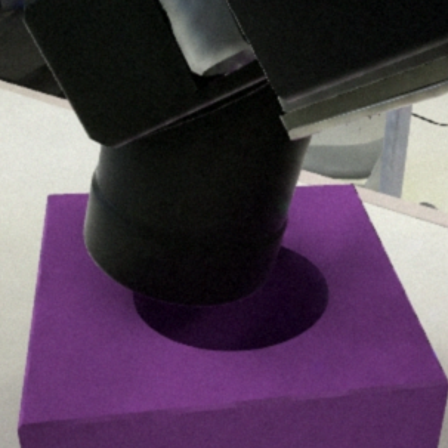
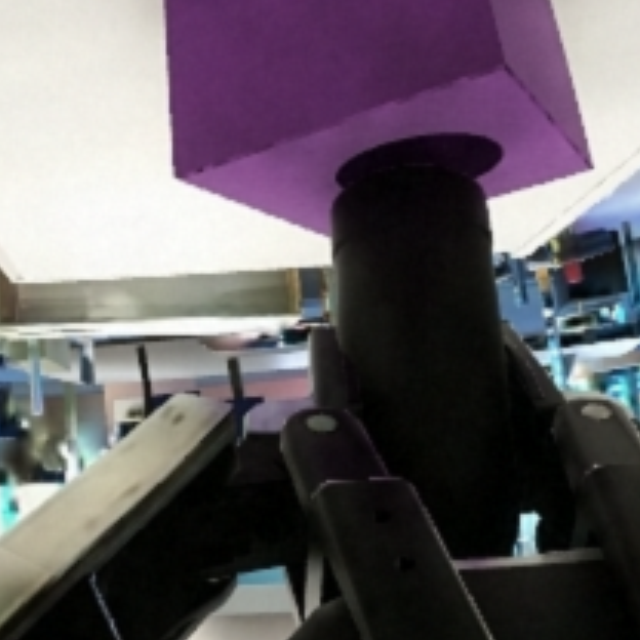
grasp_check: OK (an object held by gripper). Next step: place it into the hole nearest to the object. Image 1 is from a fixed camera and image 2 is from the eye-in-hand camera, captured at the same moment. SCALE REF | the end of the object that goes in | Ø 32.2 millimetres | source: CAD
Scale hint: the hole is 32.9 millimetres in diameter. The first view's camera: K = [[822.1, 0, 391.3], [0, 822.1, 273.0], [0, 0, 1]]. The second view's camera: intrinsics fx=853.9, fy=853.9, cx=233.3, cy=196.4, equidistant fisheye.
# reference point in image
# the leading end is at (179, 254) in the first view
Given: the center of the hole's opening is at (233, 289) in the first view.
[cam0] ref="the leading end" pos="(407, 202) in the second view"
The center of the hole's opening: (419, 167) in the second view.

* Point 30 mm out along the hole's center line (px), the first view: (233, 126)
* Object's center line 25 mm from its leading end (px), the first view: (210, 124)
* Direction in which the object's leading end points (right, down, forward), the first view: [-0.33, 0.80, 0.51]
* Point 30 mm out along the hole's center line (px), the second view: (443, 320)
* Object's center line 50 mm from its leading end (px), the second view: (427, 444)
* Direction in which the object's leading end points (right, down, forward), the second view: [0.02, -0.85, 0.52]
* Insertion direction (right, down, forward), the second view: [-0.08, -0.94, 0.33]
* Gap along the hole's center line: 3 mm
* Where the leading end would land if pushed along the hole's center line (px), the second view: (405, 187)
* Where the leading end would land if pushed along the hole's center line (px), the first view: (180, 269)

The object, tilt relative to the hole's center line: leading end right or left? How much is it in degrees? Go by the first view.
Left, 13°

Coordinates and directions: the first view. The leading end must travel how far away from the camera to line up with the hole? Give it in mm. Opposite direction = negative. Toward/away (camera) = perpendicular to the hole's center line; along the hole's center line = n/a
-6

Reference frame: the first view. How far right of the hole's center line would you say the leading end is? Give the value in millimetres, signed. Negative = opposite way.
-9

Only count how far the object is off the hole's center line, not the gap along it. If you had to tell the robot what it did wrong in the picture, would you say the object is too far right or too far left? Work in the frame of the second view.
I'd say it's too far left.
